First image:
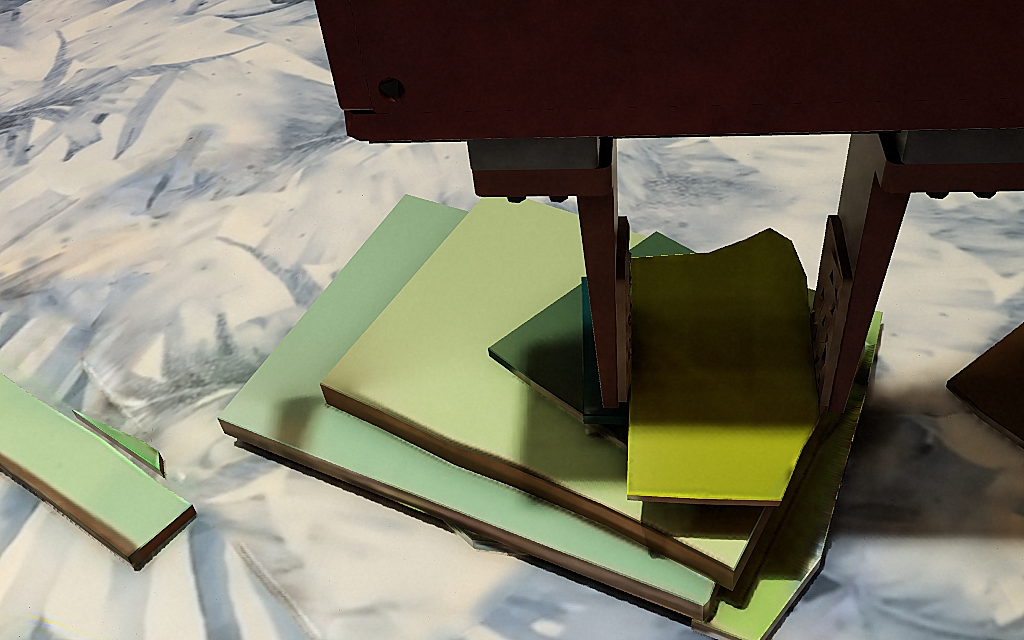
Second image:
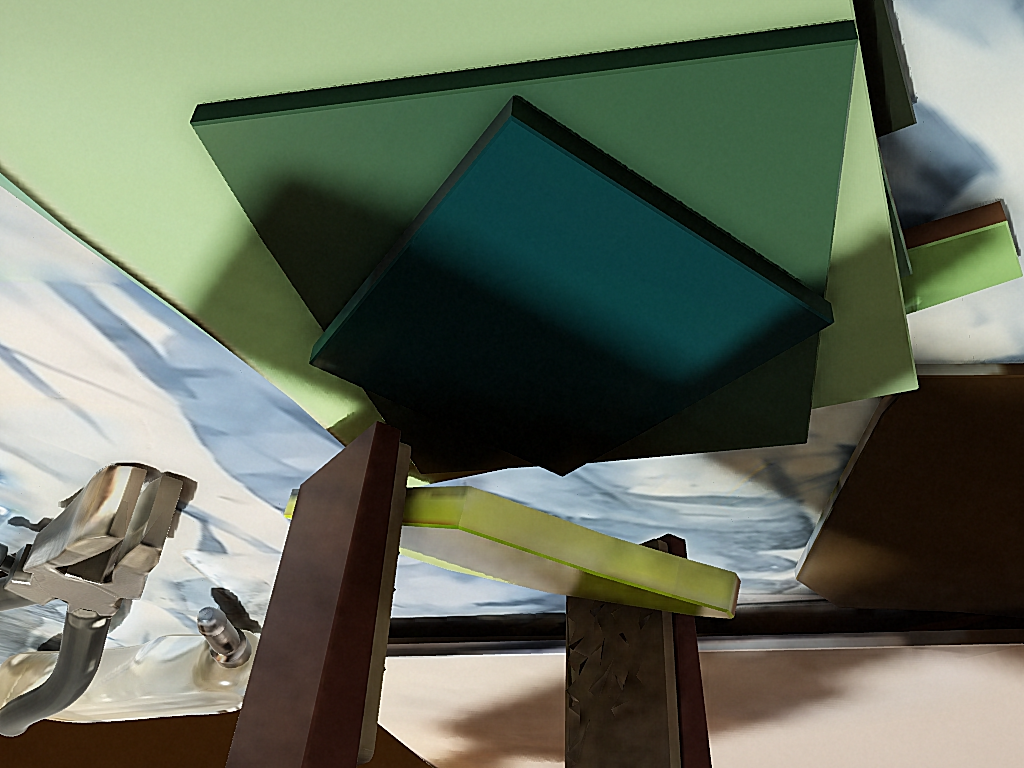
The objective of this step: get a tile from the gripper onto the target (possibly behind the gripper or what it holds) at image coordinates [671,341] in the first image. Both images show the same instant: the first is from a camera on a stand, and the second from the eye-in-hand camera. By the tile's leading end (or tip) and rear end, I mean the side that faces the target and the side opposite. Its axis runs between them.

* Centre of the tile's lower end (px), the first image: [720, 362]
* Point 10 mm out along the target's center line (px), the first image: [671, 314]
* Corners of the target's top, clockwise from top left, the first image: [581, 275], [760, 272], [779, 419], [570, 419]
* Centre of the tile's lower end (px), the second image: [502, 532]
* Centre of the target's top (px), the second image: [544, 344]
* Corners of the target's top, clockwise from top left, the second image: [512, 115], [840, 324], [564, 479], [284, 361]
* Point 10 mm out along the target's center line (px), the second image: [540, 406]
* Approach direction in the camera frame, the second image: [0.07, -0.82, 0.57]
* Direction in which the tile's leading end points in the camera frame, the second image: [0.26, -0.93, 0.28]
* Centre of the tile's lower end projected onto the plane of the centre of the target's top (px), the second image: [509, 439]
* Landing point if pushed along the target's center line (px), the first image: [717, 406]

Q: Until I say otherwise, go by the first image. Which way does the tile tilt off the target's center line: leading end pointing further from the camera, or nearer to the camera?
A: Further

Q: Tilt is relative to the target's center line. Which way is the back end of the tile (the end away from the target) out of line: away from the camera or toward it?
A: Toward it

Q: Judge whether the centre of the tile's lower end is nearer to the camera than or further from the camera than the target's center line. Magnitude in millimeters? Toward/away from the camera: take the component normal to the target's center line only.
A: 22.8 mm nearer

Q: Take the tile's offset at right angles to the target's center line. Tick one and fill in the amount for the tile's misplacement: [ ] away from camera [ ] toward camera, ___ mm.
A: Toward camera, 22.8 mm

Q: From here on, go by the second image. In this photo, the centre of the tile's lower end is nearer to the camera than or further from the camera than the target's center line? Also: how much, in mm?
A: 25.6 mm further

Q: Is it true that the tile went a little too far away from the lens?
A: Yes
